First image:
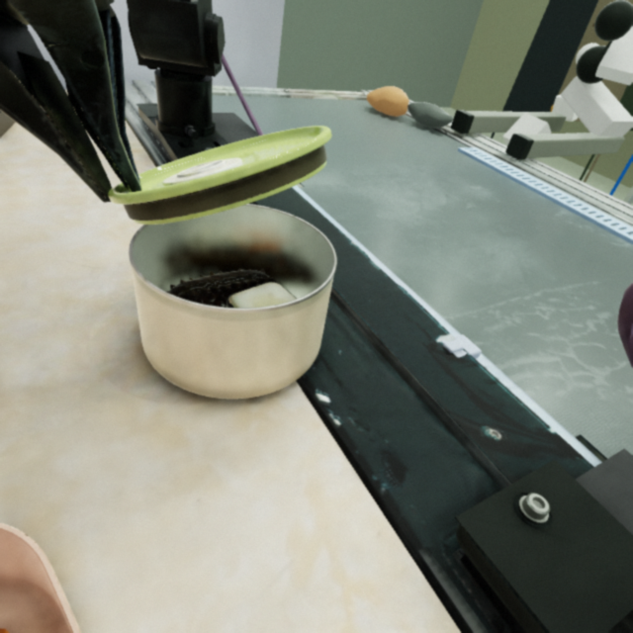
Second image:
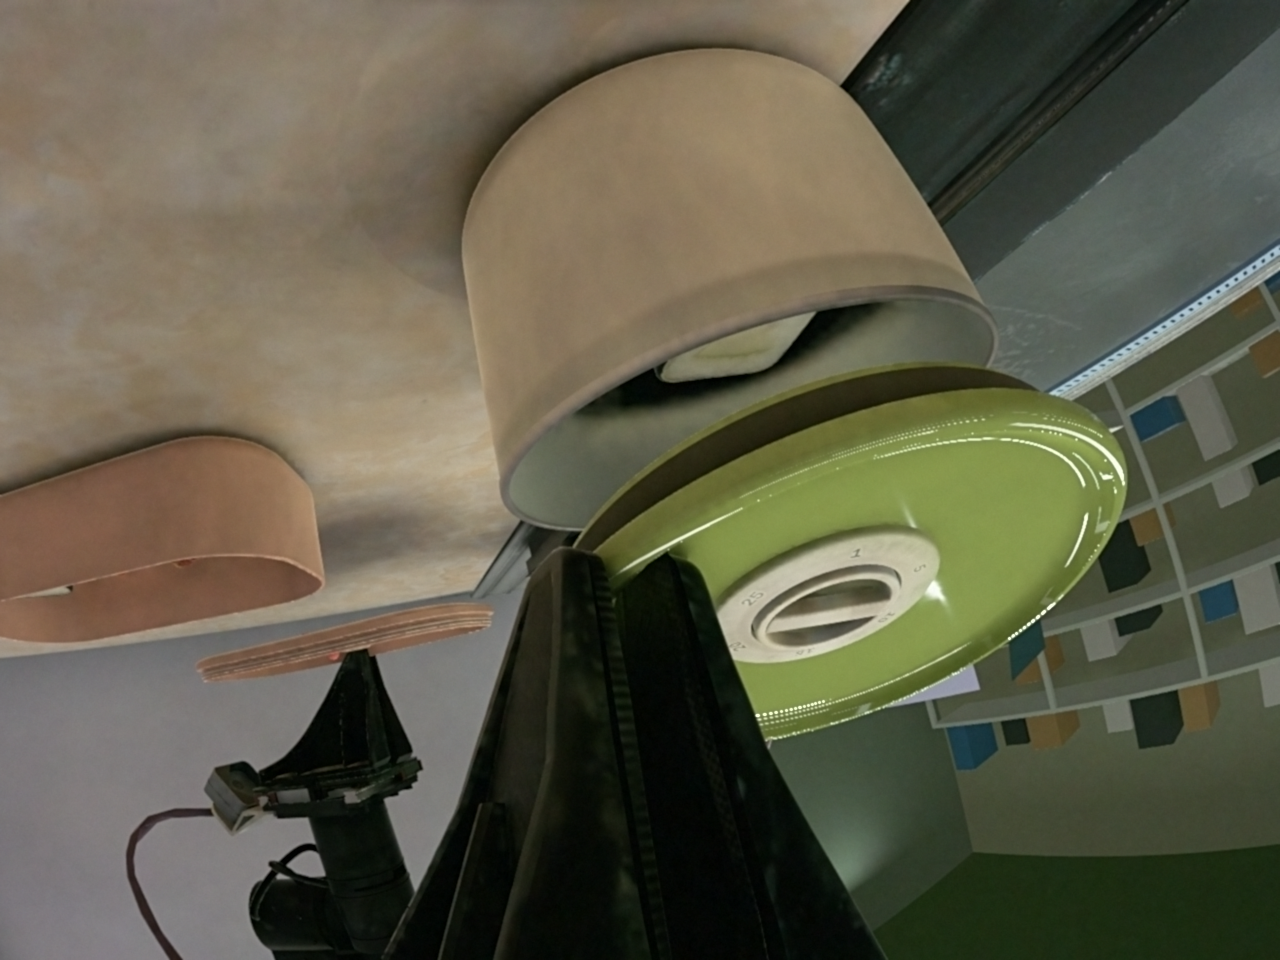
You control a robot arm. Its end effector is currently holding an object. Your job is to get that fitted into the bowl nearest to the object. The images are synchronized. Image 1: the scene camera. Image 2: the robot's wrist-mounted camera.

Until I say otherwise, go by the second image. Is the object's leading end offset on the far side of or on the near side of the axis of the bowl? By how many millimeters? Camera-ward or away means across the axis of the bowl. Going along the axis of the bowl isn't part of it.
Near side, 8.0 mm
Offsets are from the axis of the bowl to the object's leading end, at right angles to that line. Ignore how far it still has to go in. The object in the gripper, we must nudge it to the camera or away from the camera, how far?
Away from the camera, 8.0 mm.
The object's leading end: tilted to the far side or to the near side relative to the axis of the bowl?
Far side
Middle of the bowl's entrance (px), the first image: (237, 248)
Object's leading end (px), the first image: (230, 187)
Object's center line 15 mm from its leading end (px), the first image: (220, 158)
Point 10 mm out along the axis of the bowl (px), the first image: (237, 232)
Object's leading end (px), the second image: (829, 573)
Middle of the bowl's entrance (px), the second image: (759, 442)
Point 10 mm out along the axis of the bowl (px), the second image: (774, 483)
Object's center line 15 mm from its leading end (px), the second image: (854, 639)
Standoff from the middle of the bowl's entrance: 32.6 mm
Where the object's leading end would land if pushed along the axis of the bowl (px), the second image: (777, 424)
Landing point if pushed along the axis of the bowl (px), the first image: (228, 240)
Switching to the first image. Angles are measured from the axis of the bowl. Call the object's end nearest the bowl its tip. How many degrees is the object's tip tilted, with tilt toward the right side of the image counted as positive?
21°
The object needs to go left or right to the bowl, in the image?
Right
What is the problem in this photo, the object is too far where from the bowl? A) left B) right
A
